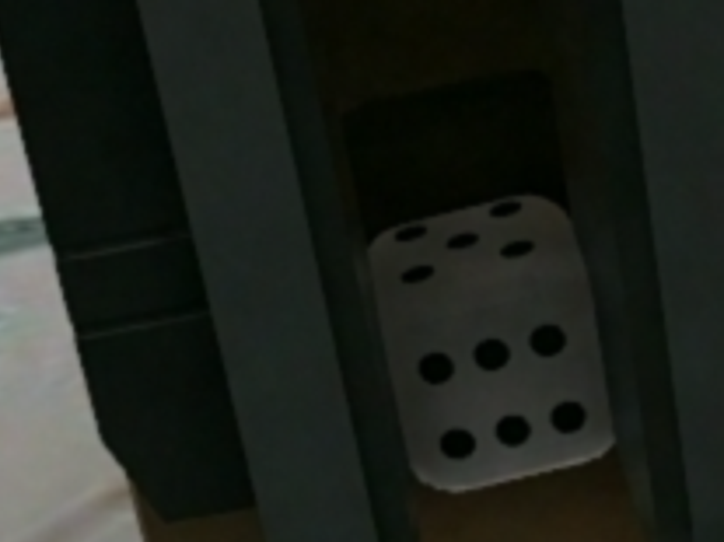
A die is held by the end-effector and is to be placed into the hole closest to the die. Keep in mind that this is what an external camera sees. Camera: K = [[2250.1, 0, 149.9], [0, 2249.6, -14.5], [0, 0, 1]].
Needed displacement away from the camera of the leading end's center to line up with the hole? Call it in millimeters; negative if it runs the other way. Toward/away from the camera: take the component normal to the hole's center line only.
-4.8
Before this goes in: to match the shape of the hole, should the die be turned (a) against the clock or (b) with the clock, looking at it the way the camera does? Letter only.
b
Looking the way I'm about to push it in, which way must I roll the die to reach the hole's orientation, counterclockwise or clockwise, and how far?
Clockwise, 4°.
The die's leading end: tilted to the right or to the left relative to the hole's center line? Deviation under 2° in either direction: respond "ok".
ok
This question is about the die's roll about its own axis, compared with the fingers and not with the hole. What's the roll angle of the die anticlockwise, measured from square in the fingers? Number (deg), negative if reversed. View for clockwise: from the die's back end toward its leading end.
5
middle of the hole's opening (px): [464, 200]
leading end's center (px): [478, 292]
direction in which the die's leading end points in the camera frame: [0.04, -0.30, 0.95]
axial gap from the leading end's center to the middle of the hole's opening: 1.9 mm
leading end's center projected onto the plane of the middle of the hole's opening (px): [474, 278]
